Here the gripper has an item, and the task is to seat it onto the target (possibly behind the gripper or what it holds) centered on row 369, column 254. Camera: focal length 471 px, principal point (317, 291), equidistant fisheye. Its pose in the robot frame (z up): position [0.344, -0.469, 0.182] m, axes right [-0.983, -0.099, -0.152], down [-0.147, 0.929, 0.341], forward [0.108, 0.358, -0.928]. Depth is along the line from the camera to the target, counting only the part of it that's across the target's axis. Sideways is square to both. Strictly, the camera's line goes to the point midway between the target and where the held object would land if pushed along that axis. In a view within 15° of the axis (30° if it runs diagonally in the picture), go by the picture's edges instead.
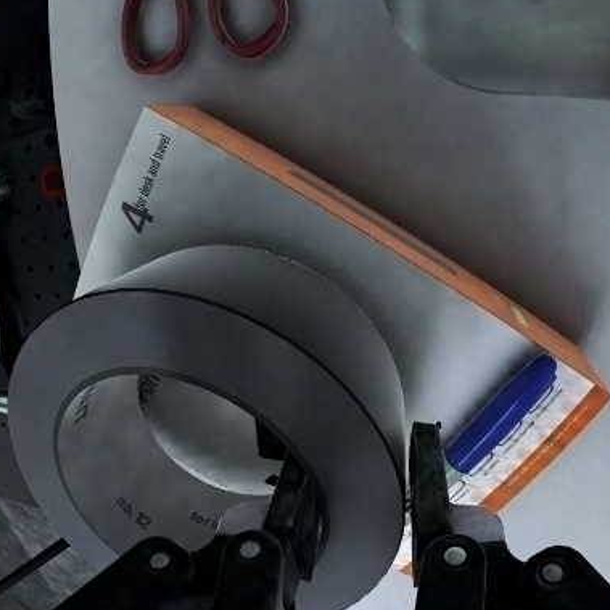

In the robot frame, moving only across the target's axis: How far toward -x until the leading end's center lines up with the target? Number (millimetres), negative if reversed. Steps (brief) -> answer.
Move to the right ≈ -0.6 mm, along [-0.93, 0.37, 0.00]
Move away from the viewer ≈ -12.0 mm, along [0.37, 0.93, 0.00]
x: -0.6 × -0.93 + -12.0 × 0.37 = -3.9 mm
Answer: 3.9

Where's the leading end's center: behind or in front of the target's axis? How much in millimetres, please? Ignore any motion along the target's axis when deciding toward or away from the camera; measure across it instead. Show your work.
Leading end at (234, 411), target at (254, 369)
Gap along the axis ≈ 11.6 mm
Pushed straight on, it lands at (243, 393)
Its miss has a component of 26.7 px away from the viewer
Scale that way ≈ 2.22 px/mm
Offset = 26.7 / 2.22 = 12.0 mm
Answer: behind, 12.0 mm

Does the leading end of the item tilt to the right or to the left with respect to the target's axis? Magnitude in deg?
right, 2°

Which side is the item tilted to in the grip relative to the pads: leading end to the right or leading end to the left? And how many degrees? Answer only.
0°

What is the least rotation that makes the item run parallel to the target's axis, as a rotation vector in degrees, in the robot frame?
[-4, 0, 0]

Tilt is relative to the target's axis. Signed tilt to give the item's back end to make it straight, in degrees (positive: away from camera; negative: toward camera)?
+3°

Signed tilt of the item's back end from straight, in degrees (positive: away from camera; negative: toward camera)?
-3°

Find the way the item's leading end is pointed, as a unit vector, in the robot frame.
[-0.01, 0.07, -1.00]
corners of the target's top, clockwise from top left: (143, 103), (539, 343), (344, 548), (50, 377)
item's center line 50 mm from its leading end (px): (177, 503)
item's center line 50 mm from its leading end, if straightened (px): (180, 512)
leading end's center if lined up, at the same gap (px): (245, 386)
